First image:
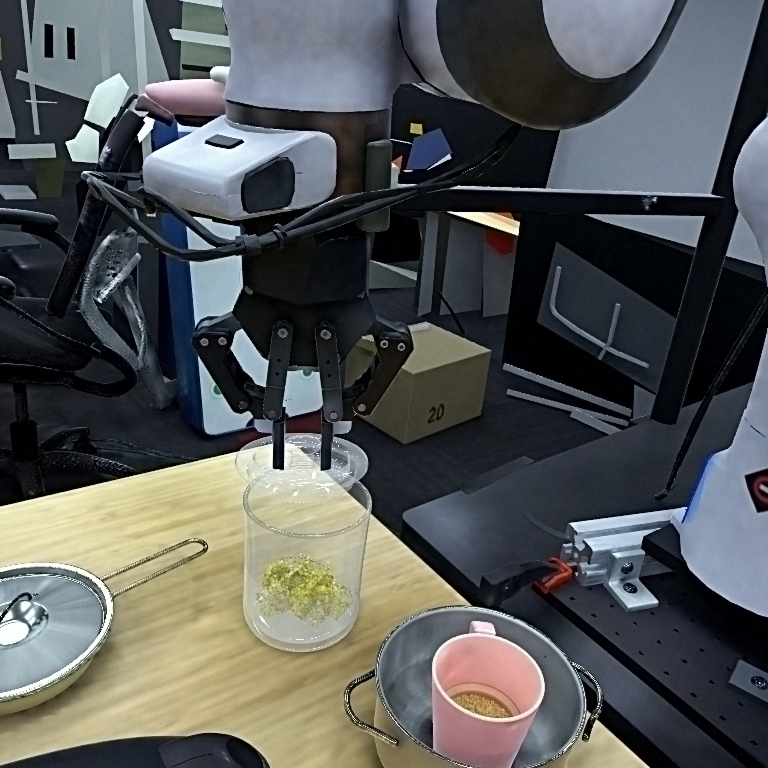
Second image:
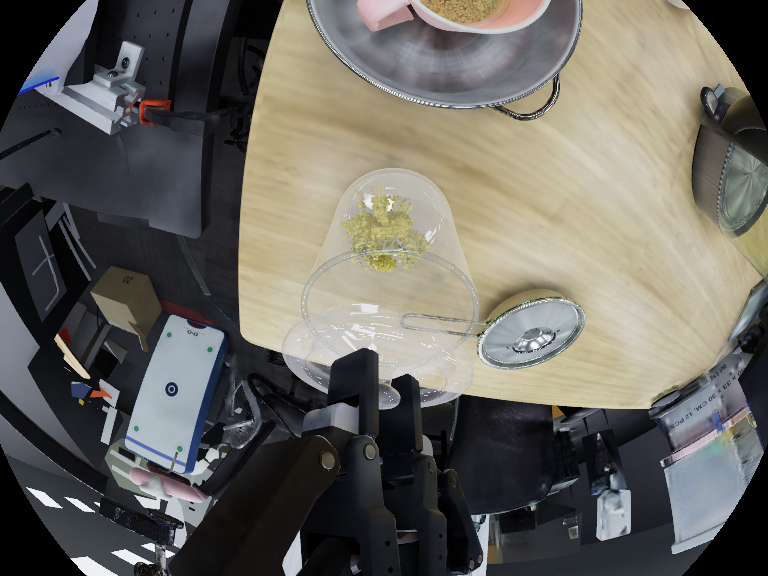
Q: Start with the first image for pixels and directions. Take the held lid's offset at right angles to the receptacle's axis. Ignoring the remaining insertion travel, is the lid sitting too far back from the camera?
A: Yes.
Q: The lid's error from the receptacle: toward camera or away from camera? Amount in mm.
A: Away from camera, 8.9 mm.
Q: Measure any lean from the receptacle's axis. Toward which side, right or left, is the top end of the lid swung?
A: left
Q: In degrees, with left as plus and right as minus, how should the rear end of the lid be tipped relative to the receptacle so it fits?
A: -2°
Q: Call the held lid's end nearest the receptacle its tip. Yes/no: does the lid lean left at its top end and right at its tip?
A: yes
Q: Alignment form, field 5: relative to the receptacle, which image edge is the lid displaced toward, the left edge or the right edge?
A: Left edge
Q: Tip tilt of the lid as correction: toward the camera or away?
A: As correction, the tip should be tilted 8° away from the camera.
